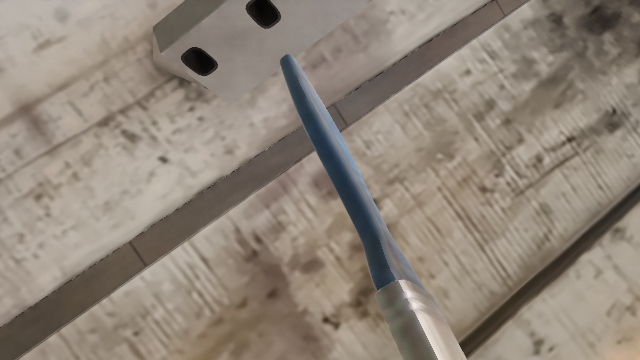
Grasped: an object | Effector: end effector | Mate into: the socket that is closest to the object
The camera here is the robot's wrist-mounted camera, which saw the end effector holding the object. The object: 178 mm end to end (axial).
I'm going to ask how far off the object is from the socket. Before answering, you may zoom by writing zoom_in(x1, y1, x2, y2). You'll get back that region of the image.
zoom_in(170, 0, 360, 190)
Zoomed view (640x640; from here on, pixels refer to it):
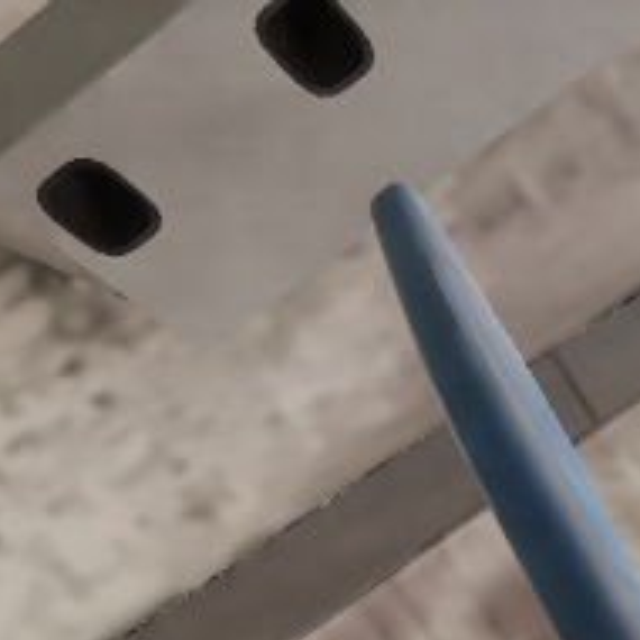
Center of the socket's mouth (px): (315, 42)
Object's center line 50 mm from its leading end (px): (551, 514)
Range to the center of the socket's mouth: 22.1 cm
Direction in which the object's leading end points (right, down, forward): [-0.34, -0.75, 0.57]
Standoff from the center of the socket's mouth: 25.4 mm
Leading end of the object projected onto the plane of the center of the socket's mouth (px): (322, 51)
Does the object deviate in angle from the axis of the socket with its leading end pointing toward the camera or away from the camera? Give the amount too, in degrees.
Away, 3°
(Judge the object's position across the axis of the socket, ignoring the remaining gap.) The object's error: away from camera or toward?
Away from the camera.
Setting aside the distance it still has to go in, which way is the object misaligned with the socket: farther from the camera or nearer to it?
Farther
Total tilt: 3°
